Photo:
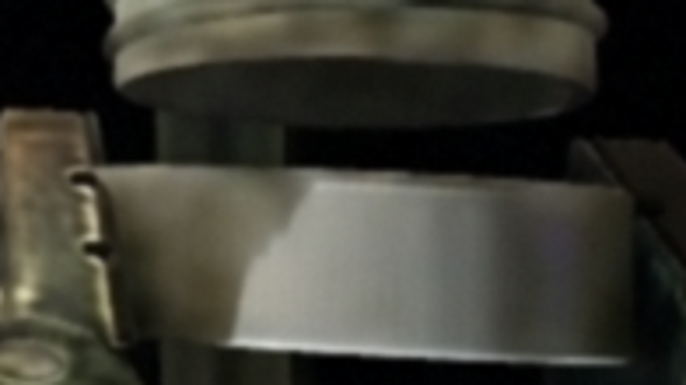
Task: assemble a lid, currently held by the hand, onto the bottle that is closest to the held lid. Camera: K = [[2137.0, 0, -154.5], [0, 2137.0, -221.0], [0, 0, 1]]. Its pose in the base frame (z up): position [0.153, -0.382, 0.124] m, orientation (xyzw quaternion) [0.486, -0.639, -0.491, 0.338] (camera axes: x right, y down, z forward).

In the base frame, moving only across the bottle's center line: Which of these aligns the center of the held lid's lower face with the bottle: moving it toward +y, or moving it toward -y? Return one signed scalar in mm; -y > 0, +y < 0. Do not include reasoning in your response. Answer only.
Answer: 0.5
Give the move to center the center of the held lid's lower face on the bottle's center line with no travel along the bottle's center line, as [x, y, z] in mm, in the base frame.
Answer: [-0.2, -0.5, 0.0]
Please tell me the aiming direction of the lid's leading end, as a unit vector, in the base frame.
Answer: [0.07, -0.03, -1.00]
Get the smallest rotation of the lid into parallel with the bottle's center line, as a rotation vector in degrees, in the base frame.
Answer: [2, 4, 0]
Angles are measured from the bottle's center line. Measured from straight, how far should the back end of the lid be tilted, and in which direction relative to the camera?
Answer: 4°, toward the camera
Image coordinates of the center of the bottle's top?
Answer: (350, 95)
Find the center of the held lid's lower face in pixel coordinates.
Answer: (345, 182)
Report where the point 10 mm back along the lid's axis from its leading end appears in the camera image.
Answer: (345, 323)
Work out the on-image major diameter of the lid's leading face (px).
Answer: 561
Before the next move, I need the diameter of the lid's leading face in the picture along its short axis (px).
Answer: 23
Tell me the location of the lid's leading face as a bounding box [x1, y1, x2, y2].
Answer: [72, 165, 633, 197]
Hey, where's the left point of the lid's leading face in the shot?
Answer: (73, 171)
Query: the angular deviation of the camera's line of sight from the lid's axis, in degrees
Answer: 88
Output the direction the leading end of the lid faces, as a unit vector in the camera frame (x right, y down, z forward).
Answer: [0.05, -0.98, 0.21]
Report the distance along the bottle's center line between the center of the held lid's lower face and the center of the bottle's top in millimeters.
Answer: 6.4 mm
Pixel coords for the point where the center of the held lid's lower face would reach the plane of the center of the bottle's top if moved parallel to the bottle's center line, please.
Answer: (343, 95)
